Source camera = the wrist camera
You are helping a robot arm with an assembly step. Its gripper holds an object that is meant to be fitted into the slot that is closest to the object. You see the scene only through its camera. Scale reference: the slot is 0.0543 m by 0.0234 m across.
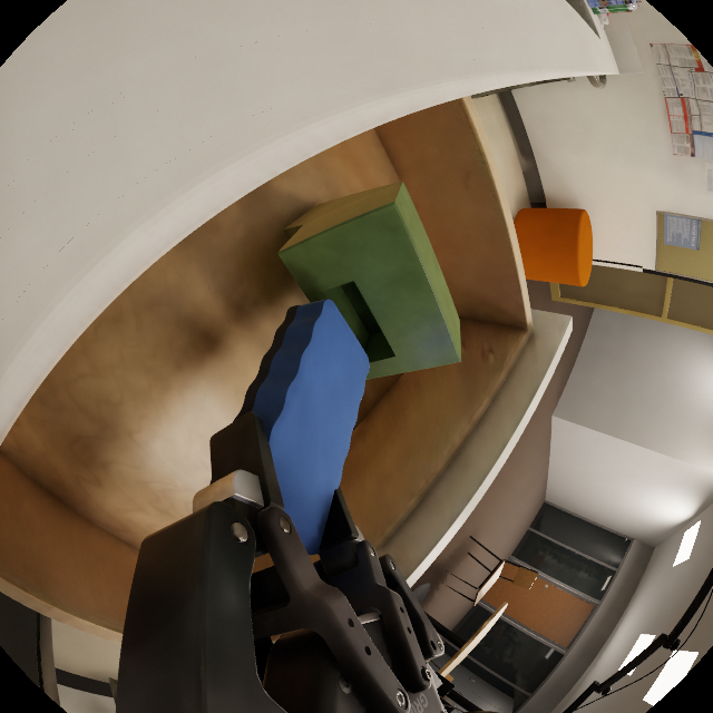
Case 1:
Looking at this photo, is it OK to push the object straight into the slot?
Not yet. Swing the object's rear end 7° to the near side, pivoting on its leading end. Turn it 4° counterclockwise, as seen from its rear end. Move the object 11 mm right. Then guide it straight in.
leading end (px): [334, 333]
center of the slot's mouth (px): [358, 327]
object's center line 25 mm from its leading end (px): [320, 371]
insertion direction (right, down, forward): [0.21, -0.69, 0.69]
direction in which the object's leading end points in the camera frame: [0.23, -0.77, 0.59]
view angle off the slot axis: 41°
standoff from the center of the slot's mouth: 11 mm
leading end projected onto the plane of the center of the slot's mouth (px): [339, 320]
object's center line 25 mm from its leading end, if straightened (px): [320, 367]
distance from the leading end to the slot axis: 11 mm
